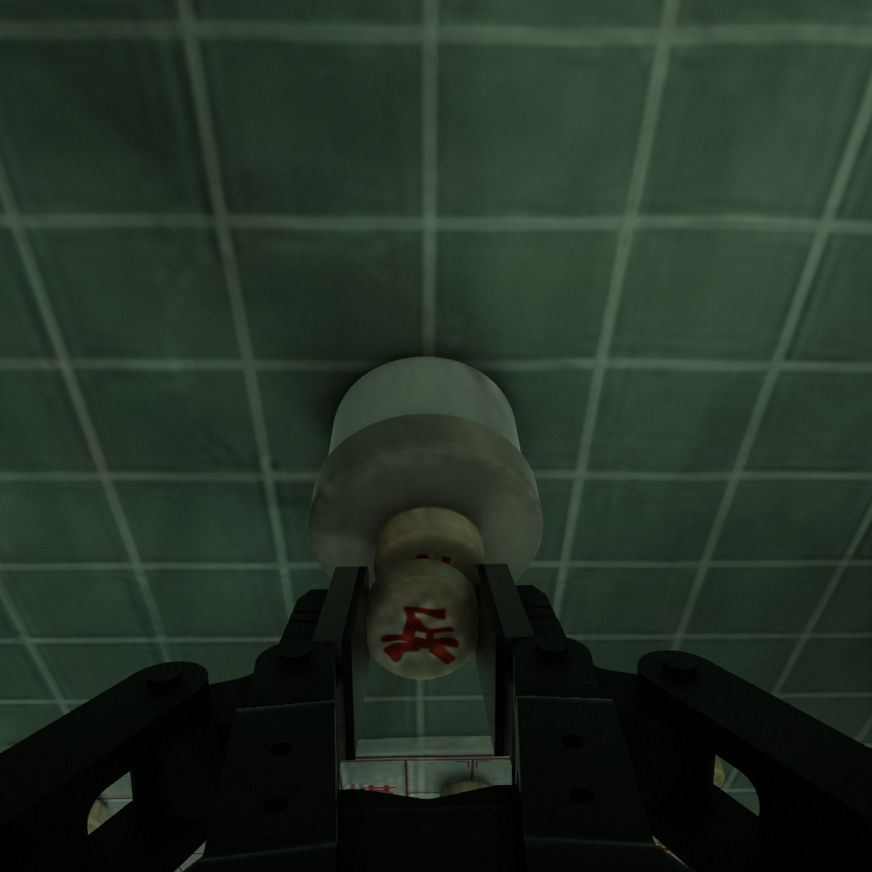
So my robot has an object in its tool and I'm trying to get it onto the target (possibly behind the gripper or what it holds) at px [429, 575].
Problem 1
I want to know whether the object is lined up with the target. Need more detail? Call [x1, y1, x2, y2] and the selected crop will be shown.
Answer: [310, 460, 550, 700]
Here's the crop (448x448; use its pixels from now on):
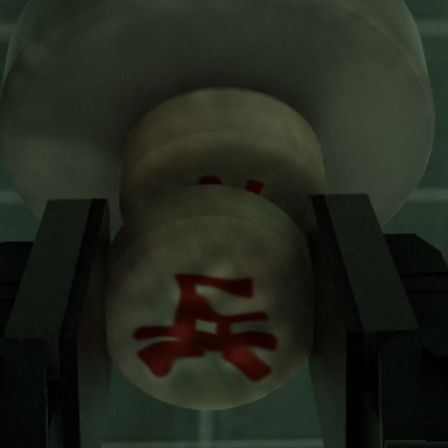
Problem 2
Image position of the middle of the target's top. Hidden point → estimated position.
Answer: (223,214)
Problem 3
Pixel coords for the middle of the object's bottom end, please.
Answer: (208,273)
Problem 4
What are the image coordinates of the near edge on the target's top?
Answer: (222,140)
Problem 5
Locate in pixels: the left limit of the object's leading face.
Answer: (103,276)
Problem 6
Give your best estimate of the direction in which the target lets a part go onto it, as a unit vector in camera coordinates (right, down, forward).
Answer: [-0.02, -0.60, 0.80]
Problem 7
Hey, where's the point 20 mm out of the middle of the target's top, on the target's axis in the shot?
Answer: (225,355)
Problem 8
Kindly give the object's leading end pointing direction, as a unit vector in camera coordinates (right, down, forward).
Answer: [-0.03, -0.31, 0.95]
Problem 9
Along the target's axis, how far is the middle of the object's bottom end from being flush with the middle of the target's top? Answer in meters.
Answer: 0.005 m
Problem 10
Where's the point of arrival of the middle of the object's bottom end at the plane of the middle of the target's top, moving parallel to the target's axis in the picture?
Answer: (208,240)
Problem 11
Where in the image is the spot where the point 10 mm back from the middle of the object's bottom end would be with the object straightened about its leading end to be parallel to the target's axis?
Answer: (209,344)
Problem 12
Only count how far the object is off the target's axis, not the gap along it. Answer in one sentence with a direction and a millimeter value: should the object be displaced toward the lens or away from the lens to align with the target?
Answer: It should be displaced 4 mm toward the lens.
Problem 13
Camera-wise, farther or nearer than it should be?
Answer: Farther
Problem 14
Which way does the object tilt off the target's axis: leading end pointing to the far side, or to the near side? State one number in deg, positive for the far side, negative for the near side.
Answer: 19
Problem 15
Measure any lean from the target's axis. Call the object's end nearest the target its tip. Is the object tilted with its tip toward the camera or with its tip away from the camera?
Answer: It's tilted 19° with its tip away from the camera.
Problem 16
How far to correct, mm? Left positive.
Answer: -2 mm
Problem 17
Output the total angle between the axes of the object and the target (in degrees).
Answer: 19°
